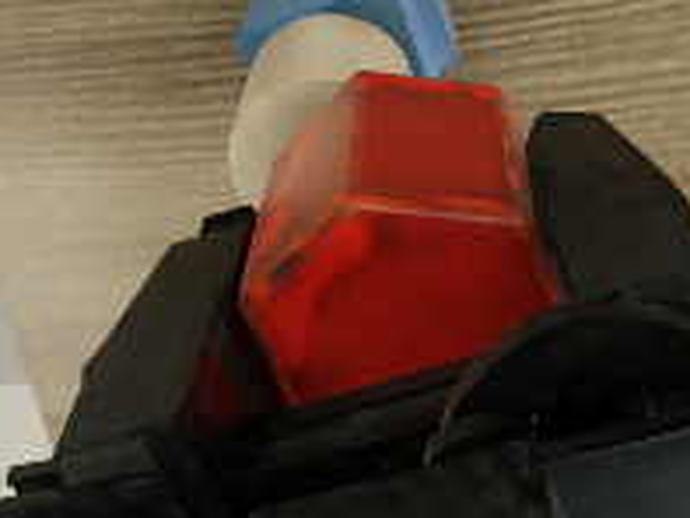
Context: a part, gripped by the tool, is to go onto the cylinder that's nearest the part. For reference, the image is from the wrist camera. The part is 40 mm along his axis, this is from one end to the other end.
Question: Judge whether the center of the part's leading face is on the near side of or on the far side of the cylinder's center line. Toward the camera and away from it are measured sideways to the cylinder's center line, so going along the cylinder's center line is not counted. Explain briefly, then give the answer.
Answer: Leading end at (406, 181), cylinder at (321, 164)
Gap along the axis ≈ 0.7 mm
Pushed straight on, it lands at (406, 179)
Its miss has a component of 10.4 px to the far side
Scale that way ≈ 5.83 px/mm
Offset = 10.4 / 5.83 = 1.8 mm
Answer: Far side
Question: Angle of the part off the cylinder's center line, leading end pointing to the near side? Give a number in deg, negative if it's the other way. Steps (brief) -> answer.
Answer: If it were straight, the part would be seen about 27° from end-on
It's seen about 27° from end-on
Its back end leans 27 - 27 = 0°
Answer: 0
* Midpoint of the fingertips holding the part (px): (414, 238)
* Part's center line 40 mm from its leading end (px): (408, 328)
